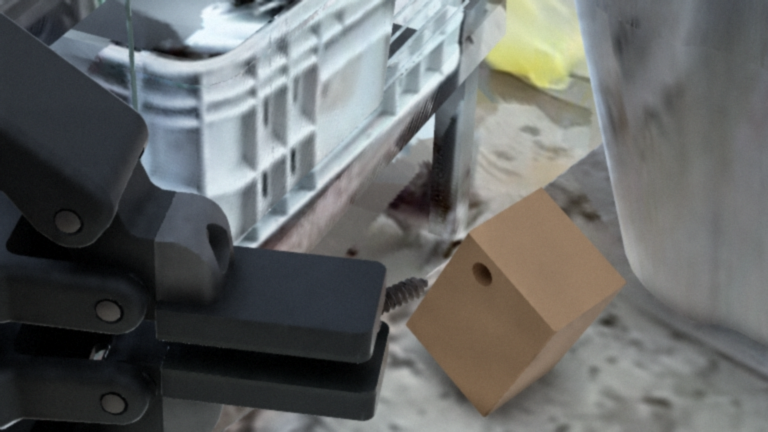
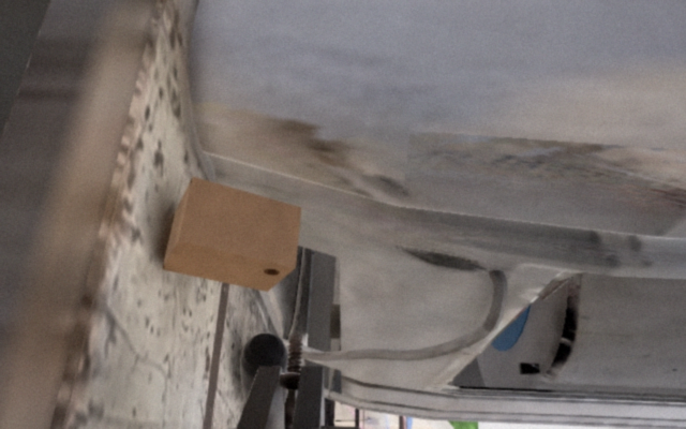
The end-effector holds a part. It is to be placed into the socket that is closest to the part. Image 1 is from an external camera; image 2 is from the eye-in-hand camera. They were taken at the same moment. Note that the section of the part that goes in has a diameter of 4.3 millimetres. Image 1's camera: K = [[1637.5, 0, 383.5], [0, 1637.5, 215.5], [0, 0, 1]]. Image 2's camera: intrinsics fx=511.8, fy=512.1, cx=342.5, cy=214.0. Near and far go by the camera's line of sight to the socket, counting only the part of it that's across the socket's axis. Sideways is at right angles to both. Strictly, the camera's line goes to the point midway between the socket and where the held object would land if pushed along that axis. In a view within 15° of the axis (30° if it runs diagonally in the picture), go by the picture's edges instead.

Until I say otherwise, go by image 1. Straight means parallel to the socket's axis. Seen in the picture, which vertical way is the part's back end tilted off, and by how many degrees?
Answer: Up, 7°
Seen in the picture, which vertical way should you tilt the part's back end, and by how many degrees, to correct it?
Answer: Down, 7°
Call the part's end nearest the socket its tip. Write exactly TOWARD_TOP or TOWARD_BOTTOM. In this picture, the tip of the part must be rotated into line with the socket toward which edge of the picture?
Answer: TOWARD_TOP
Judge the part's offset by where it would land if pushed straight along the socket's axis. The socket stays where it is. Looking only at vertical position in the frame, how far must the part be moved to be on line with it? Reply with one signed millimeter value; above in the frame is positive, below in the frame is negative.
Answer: -4.4 mm
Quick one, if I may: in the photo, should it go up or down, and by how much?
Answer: Down, 4.4 mm
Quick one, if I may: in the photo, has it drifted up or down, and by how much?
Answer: Up, 4.4 mm
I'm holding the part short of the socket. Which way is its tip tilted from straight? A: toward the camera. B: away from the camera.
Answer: A
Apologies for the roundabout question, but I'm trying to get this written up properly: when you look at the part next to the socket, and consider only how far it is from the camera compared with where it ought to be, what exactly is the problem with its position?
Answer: It's too close to the camera
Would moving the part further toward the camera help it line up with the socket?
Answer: No
